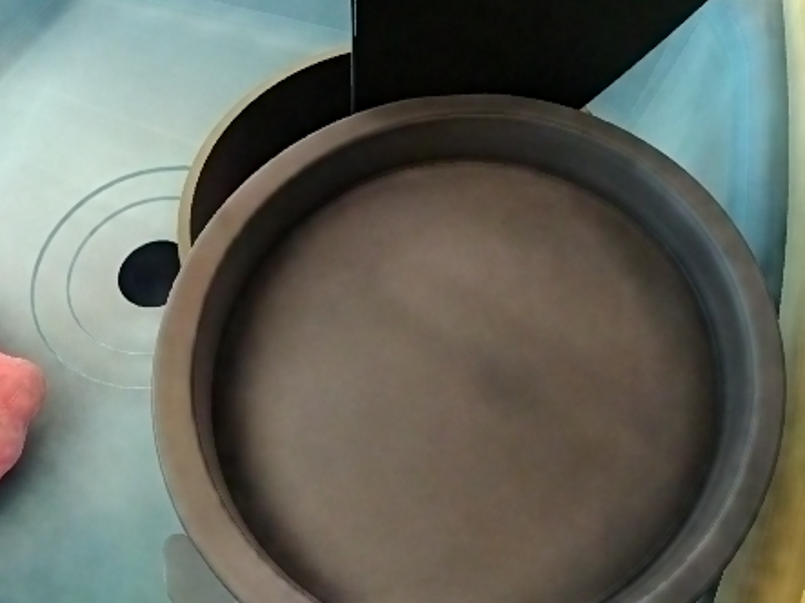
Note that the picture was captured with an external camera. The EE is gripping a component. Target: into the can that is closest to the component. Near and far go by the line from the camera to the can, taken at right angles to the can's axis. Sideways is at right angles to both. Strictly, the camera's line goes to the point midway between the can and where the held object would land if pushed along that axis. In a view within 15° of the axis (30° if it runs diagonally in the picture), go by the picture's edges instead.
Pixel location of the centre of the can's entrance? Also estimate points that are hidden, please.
[407, 196]
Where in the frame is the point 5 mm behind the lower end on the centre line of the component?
[487, 352]
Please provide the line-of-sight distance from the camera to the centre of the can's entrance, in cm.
9.5 cm
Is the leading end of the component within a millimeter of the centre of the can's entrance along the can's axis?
no
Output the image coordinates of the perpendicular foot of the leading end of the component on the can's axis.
[409, 174]
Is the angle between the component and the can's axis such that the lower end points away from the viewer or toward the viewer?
toward
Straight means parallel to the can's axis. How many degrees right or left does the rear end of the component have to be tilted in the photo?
2° left.
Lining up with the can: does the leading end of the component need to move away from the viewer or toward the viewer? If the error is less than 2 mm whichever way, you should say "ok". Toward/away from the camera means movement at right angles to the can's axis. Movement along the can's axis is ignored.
away
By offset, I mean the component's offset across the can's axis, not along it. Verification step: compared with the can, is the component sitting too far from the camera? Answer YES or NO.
NO
